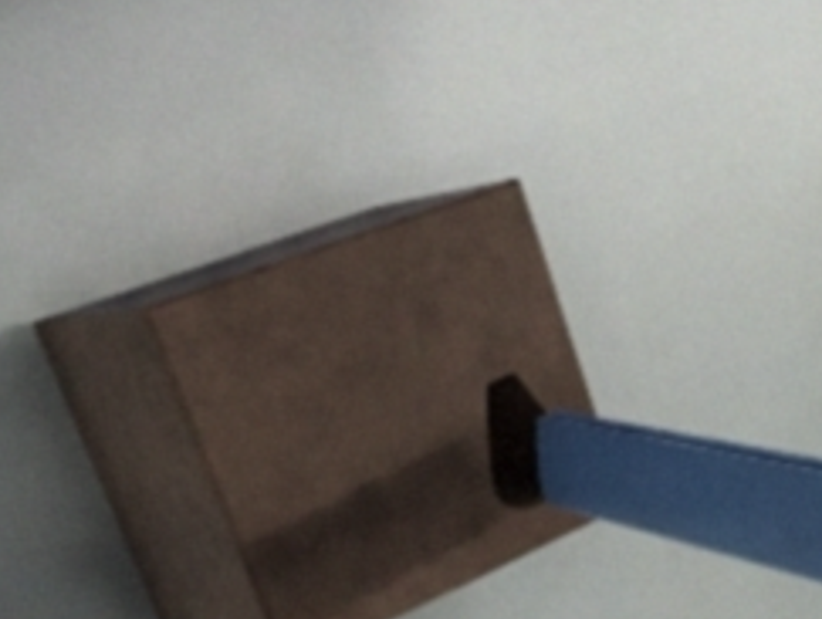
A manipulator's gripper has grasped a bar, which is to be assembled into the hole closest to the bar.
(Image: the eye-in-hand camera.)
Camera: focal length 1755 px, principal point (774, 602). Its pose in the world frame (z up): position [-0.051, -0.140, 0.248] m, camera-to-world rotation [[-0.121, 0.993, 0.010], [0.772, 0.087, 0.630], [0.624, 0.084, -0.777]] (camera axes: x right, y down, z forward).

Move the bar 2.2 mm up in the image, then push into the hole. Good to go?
No. Swing the bar's back end 5.0° up in the image and 5.2° away from the camera, pivoting on its leading end. Then make that move, and slide it straight in.
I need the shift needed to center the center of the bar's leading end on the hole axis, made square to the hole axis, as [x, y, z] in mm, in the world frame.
[-2.2, -0.2, 0.0]
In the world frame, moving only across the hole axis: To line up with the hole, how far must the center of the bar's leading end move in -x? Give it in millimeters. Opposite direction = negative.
+2.2
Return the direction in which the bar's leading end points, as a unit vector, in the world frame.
[-0.10, 0.08, -0.99]
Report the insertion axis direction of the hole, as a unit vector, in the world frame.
[0.00, 0.00, -1.00]
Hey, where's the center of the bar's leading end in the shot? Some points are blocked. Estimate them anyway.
(560, 459)
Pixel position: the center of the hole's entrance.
(522, 441)
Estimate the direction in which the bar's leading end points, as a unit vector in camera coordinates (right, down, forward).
[-0.55, -0.17, 0.82]
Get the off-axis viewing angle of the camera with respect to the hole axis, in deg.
30.5
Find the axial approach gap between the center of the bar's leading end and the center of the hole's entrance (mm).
9.7
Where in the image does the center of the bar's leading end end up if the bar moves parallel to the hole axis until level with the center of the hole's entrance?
(521, 457)
